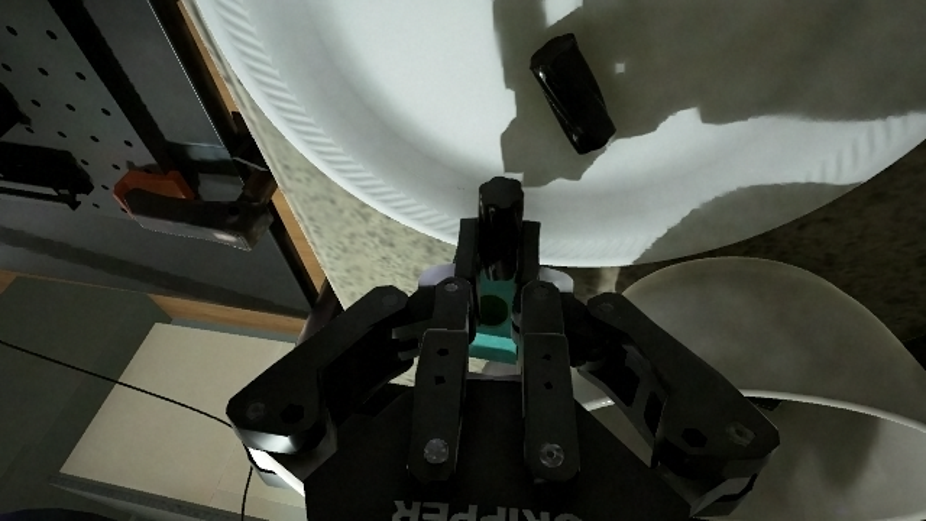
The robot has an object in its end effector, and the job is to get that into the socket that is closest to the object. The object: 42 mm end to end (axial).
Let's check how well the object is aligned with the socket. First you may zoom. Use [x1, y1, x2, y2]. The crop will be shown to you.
[420, 190, 660, 430]
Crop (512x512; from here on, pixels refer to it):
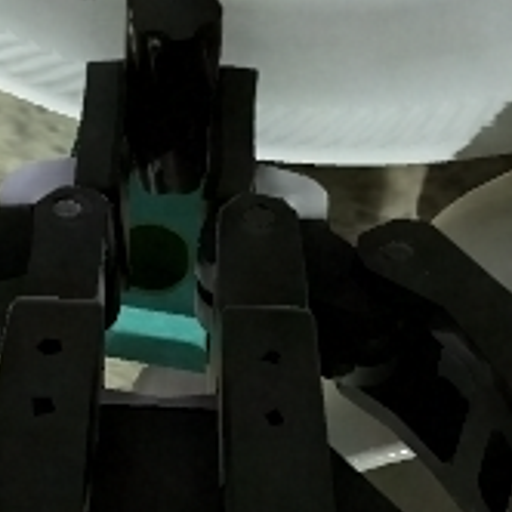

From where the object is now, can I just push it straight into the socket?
Not yet. Swing the object's back end 4 deg towards the camera, pivoting on its leading end. Move the object 4.3 mm left and 4.0 mm away from the camera. Then slide it straight in.
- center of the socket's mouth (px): [151, 256]
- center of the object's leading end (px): [169, 168]
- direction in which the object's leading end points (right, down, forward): [0.06, 0.65, 0.75]
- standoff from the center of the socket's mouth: 37.9 mm
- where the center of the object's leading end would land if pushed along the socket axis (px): [171, 272]
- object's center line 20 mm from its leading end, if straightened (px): [167, 100]
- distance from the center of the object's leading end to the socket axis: 5.9 mm
